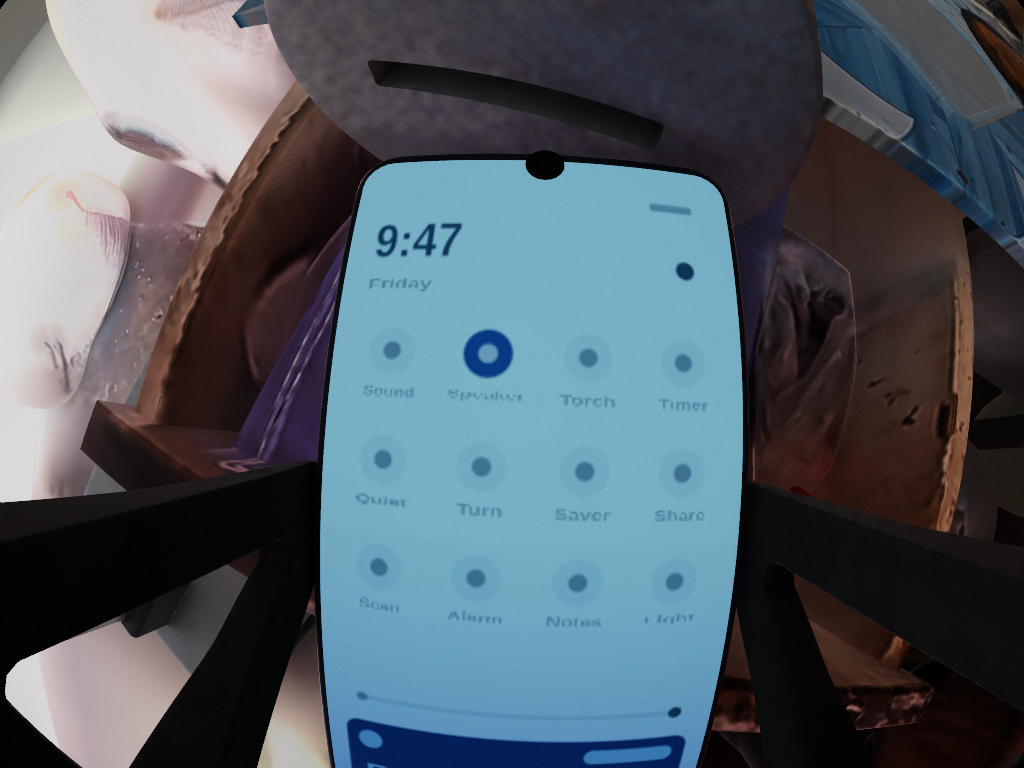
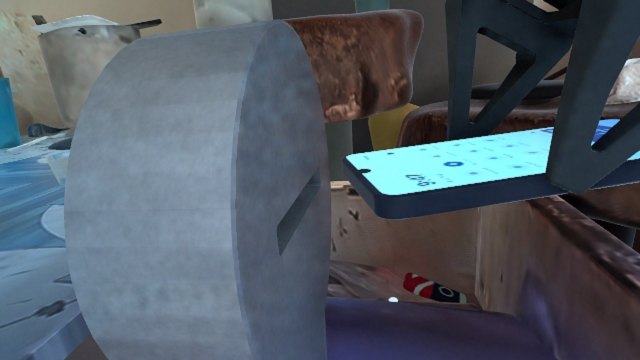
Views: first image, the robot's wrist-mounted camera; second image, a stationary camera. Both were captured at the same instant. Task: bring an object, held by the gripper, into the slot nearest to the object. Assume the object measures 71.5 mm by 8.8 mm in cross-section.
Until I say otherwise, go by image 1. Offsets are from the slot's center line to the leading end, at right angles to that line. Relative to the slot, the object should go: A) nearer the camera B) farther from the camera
B
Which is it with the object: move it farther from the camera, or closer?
Move it farther from the camera, 7.2 mm.
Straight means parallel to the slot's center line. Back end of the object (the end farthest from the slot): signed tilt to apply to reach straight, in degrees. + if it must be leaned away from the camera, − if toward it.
6.9°
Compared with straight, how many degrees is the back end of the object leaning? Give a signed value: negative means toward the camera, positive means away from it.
-6.9°
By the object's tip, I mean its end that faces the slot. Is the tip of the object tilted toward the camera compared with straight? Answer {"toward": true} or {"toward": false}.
{"toward": false}
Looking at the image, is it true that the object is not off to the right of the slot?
No
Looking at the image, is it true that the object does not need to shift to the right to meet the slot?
Yes
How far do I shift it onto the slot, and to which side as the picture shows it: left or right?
14.3 mm to the left
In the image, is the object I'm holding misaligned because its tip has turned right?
No
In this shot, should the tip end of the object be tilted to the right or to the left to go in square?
It should be tilted to the right.
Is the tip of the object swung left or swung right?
It's swung left.
